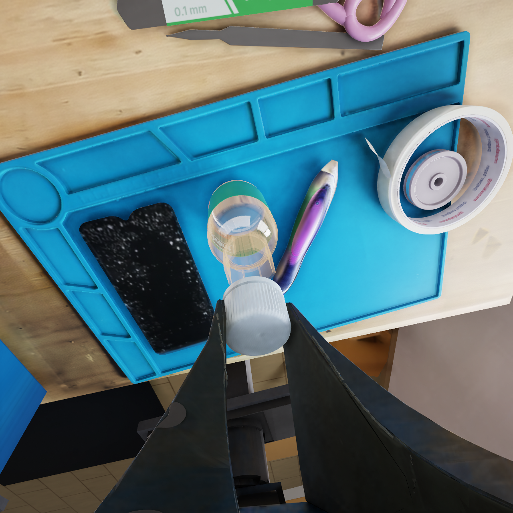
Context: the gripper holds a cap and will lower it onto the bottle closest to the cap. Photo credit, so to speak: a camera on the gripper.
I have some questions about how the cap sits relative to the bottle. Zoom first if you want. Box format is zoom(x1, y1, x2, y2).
zoom(190, 190, 330, 330)
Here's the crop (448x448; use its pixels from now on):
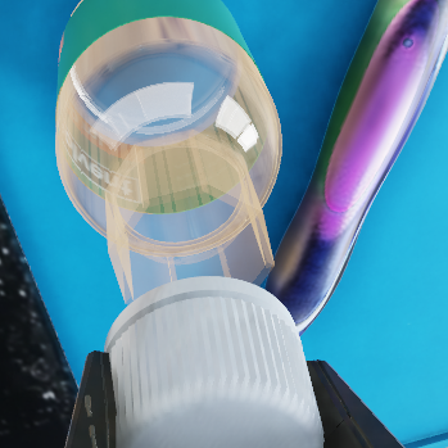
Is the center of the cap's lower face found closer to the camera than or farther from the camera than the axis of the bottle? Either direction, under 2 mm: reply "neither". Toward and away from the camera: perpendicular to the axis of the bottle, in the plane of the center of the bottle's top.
farther
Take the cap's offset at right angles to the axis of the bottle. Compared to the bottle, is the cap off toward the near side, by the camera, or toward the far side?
Toward the far side, 15.5 mm.
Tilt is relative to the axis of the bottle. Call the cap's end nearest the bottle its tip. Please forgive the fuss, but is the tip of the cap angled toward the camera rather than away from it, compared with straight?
Yes
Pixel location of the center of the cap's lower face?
(201, 352)
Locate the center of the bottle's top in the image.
(192, 258)
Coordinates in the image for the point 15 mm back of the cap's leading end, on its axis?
(211, 422)
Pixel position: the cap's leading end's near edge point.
(186, 277)
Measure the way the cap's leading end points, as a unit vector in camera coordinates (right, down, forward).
[-0.11, -0.56, 0.82]
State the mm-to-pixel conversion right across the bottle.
6.4
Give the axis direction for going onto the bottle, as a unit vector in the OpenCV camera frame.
[-0.13, -0.49, 0.86]
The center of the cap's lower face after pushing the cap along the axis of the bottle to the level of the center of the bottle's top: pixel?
(198, 337)
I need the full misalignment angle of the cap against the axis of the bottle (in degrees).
5°
